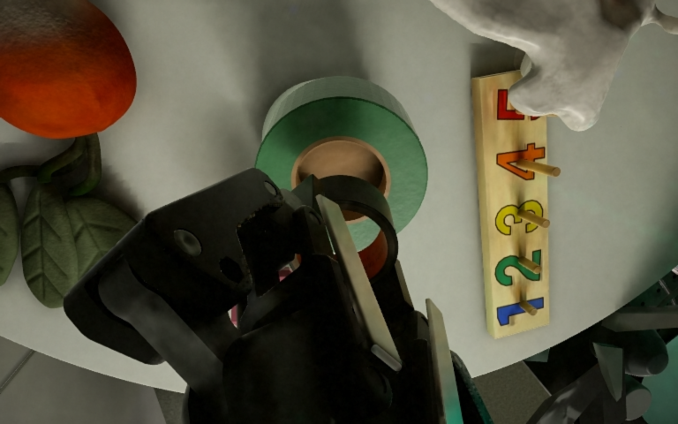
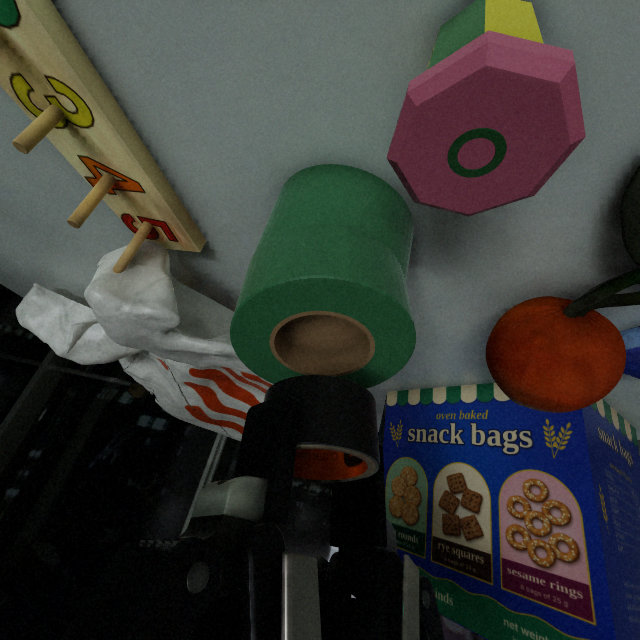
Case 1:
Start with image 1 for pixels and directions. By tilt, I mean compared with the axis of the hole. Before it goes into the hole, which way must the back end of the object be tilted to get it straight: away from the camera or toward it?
The back end must be tilted 3° away from the camera.

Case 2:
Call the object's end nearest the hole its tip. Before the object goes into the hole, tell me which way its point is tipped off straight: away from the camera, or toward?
Away

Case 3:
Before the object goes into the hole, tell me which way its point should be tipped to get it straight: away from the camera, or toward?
Toward

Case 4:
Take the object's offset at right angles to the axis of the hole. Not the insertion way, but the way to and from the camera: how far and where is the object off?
3.0 mm too far from the camera

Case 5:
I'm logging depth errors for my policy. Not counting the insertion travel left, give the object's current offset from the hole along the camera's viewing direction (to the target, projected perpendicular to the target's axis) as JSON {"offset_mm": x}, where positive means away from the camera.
{"offset_mm": 3.0}

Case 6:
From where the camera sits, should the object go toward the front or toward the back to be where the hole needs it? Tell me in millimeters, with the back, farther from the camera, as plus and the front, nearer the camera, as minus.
-3.0 mm
